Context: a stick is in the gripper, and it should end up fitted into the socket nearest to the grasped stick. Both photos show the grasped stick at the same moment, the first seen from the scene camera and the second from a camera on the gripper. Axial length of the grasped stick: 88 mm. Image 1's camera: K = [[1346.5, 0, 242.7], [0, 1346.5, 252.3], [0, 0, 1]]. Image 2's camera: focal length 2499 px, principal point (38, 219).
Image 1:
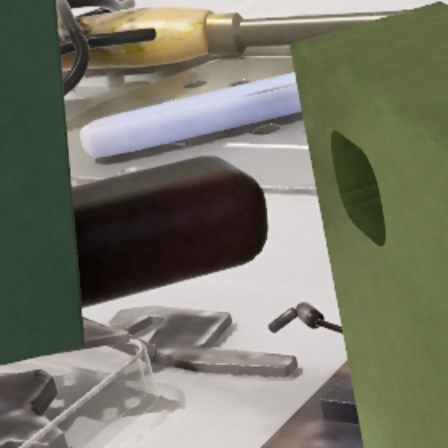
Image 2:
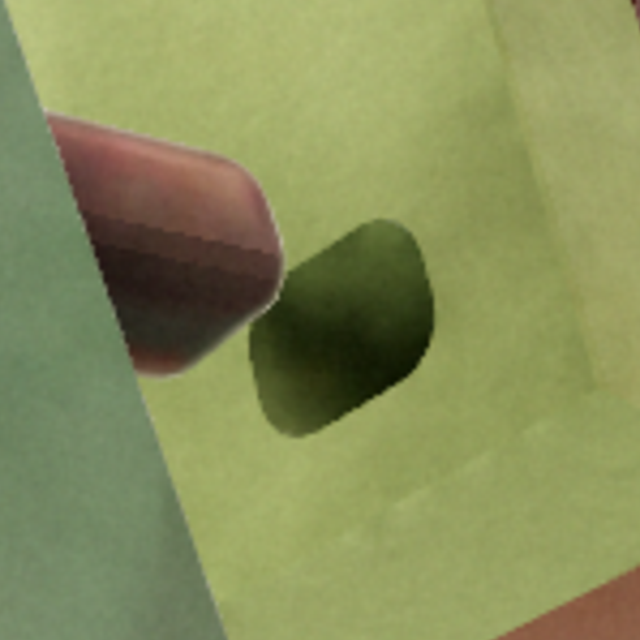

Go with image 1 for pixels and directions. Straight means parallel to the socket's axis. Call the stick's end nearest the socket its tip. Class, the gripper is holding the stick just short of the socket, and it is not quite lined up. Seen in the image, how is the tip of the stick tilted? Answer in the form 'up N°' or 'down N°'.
down 3°

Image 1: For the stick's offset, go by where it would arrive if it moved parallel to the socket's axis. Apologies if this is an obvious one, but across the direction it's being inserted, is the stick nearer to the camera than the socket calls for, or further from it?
further

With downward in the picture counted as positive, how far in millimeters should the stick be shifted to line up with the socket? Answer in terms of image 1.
+2 mm

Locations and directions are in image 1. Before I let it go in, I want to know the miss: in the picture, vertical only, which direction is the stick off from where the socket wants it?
Up

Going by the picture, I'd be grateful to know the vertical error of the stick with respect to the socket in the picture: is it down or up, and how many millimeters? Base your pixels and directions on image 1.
Up, 2 mm

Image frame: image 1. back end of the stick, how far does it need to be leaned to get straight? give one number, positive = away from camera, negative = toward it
+9°
